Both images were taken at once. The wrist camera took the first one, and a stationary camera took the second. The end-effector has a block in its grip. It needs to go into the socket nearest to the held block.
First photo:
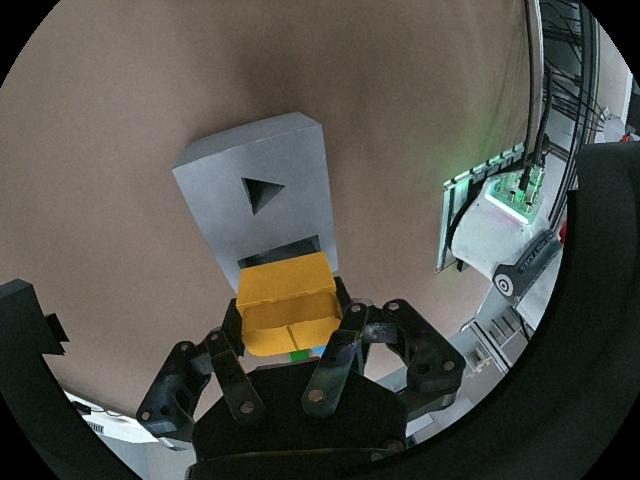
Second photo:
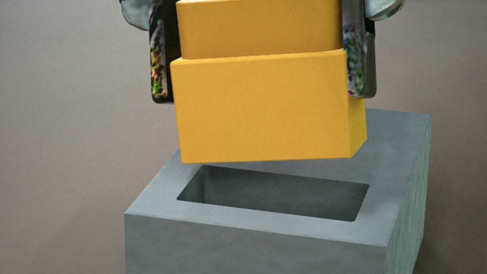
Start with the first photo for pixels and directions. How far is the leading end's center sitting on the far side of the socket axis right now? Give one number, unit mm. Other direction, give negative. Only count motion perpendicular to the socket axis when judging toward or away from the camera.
-0.5

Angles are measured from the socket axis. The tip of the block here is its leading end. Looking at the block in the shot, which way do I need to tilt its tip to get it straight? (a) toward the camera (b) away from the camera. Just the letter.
a

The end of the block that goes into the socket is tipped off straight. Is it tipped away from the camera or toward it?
away

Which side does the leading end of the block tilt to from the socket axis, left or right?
right
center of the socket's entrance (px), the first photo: [282, 262]
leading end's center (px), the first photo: [286, 276]
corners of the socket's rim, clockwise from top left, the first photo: [236, 260], [318, 234], [323, 264], [250, 288]
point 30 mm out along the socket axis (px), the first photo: [291, 290]
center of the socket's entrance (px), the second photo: [274, 191]
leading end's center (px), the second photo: [275, 151]
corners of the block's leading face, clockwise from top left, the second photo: [180, 164], [206, 144], [367, 138], [351, 158]
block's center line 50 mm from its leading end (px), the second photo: [262, 13]
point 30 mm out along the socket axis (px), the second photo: [276, 115]
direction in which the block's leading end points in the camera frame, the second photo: [0.10, 0.98, 0.19]
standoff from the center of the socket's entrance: 15.8 mm
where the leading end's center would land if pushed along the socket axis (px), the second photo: [274, 191]
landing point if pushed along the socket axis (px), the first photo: [282, 262]
